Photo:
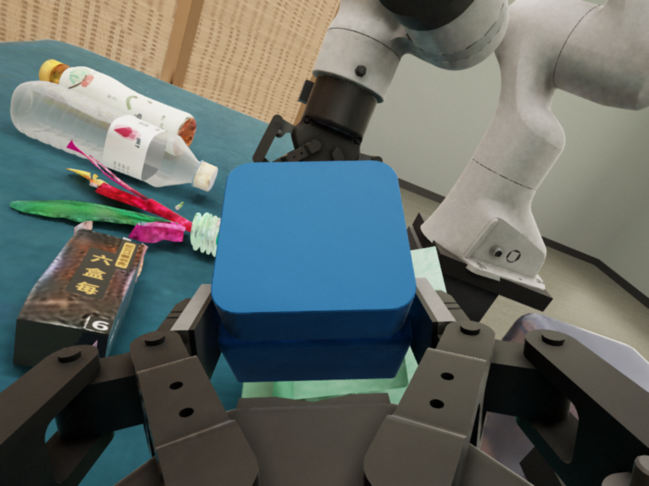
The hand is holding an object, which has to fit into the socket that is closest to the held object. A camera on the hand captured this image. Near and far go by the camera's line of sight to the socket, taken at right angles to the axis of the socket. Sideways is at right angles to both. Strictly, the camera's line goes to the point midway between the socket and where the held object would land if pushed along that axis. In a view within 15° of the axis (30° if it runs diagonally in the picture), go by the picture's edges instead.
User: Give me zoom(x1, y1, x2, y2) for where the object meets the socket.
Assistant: zoom(180, 120, 510, 450)
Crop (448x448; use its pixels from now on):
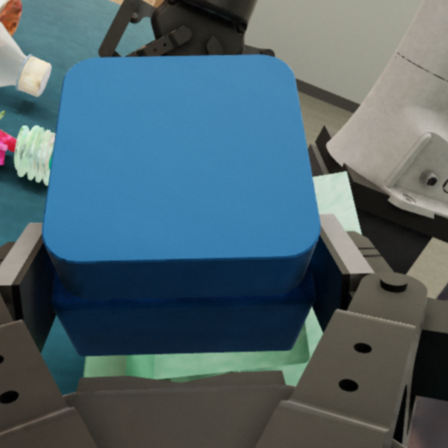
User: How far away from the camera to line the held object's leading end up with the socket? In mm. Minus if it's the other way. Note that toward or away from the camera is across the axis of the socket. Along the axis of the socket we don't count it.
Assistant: +8
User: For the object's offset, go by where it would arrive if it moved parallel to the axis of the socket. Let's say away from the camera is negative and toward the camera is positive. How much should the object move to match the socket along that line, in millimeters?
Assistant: -8 mm
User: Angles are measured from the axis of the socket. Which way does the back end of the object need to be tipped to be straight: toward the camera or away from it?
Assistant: The back end needs to be tipped away from the camera.
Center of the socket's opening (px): (212, 287)
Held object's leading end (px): (183, 254)
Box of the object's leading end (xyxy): [75, 170, 295, 356]
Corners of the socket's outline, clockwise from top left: (135, 229), (288, 204), (310, 362), (124, 383)
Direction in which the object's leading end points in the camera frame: [0.00, 0.57, 0.82]
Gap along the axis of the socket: 39 mm
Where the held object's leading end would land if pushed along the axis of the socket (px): (211, 307)
